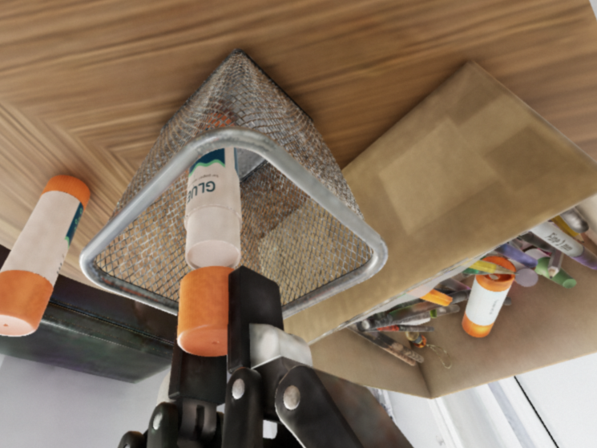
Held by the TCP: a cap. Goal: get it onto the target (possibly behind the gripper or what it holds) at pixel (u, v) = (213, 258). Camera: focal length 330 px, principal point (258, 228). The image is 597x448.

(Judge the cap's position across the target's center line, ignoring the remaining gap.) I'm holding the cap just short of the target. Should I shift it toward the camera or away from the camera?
I should shift it toward the camera.

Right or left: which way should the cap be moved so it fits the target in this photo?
left

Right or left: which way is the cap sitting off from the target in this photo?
right

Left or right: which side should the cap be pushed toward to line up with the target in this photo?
left
